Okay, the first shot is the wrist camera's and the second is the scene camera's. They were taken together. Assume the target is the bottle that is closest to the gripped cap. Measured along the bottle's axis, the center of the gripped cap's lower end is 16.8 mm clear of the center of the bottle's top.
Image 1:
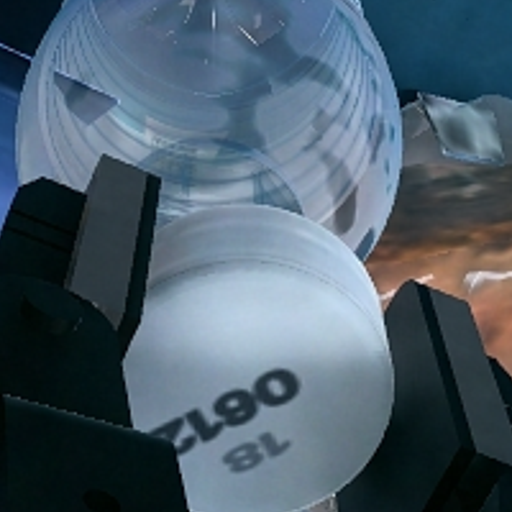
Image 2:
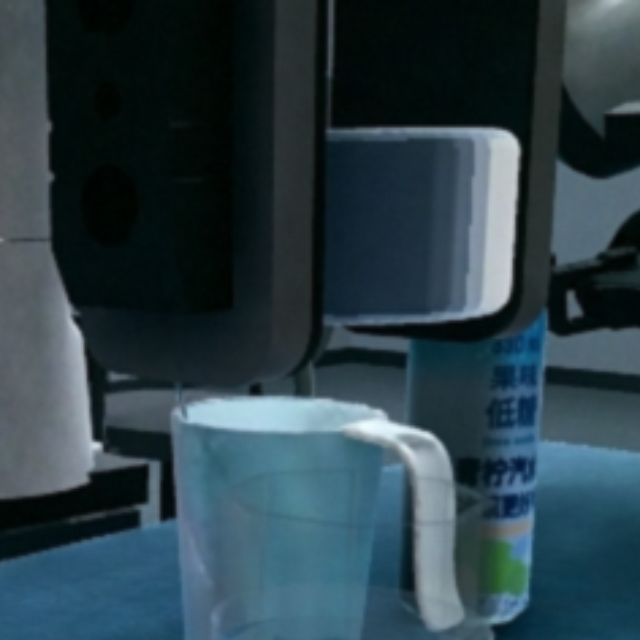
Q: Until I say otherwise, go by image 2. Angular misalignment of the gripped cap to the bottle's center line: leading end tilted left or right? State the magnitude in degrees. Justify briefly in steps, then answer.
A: Leading end at (337, 308)
10 mm back along its center line: (341, 199)
If it were straight, that would be at (341, 199)
The difference has a component of 0.2 px left
At about 11.09 px/mm, that's 0.2 / 11.09 = 0.0 mm
Its tail end leans asin(0.0 / 10) = 0° that way
Answer: 0 degrees
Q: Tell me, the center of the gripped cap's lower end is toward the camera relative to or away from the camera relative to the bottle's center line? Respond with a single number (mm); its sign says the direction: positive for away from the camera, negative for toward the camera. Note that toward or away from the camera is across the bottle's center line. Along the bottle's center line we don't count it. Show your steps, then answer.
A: Image 2: leading end at (337, 308), bottle at (354, 495)
Image 1: leading end at (242, 326), bottle at (205, 284)
Let g be the gap along the axis, d the offset away from image 2's camera, and s the offset to the right in image 2
s ≈ -2.2 mm
In image 2 it looks 17.5 mm out along the axis: 0.98 g + 0.22 d = 17.5
In image 1 it looks 4.1 mm across the axis (right is positive): 0.97 d + 0.23 s = 4.1
Solving: g = 16.8 mm, d = 4.7 mm
Answer: 4.7
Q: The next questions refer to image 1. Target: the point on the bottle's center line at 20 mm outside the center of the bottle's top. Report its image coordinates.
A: (204, 365)
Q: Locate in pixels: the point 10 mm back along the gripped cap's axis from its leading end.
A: (242, 371)
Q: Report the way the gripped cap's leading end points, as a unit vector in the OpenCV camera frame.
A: [0.01, -0.41, 0.91]
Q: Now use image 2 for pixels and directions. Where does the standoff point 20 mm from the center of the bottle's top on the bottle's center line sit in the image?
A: (363, 278)
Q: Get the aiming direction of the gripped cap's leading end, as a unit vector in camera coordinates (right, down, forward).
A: [0.01, 0.98, 0.22]
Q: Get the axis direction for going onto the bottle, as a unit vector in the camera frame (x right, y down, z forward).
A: [0.01, 0.98, 0.22]
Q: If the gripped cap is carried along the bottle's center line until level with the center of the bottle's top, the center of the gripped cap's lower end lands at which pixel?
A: (331, 483)
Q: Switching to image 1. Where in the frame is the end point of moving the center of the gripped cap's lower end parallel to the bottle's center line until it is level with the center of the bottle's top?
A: (240, 260)
